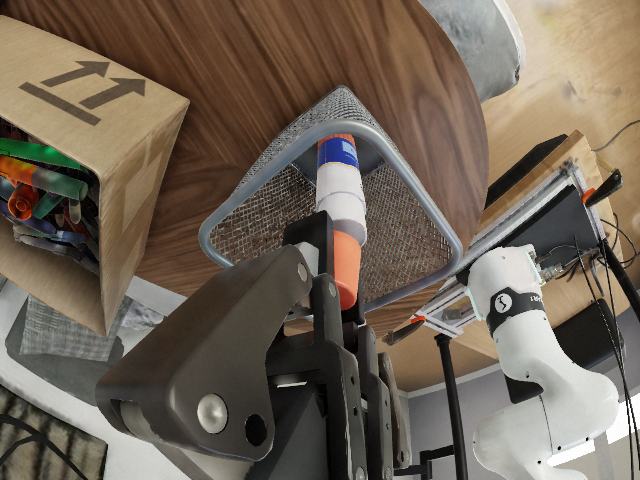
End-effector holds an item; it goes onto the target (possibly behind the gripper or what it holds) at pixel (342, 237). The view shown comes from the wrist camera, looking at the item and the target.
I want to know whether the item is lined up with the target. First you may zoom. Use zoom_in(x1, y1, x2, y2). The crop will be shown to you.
zoom_in(280, 170, 390, 280)
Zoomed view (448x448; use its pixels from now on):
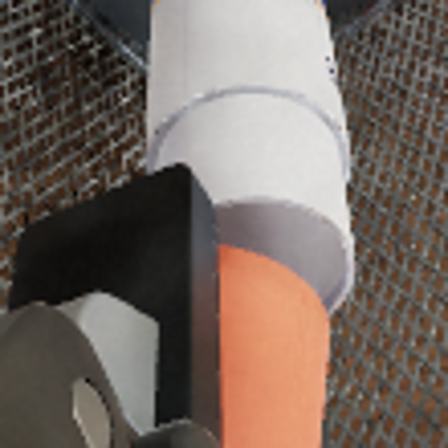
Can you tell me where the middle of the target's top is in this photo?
(255, 274)
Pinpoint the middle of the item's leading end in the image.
(211, 323)
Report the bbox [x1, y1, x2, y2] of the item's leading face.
[95, 242, 329, 393]
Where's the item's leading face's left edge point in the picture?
(95, 315)
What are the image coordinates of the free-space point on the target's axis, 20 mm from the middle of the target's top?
(262, 408)
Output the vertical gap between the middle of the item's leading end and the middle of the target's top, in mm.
5.0 mm
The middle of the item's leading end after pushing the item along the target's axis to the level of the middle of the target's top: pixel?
(211, 292)
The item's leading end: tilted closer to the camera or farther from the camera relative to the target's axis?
closer
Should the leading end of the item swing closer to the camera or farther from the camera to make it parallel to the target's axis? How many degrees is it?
farther, 4°
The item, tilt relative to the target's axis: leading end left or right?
right
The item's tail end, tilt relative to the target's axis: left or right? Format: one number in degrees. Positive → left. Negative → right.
+8
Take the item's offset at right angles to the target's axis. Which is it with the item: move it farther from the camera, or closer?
Move it closer to the camera, 2.6 mm.
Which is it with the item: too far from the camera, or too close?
Too far from the camera, 2.6 mm.
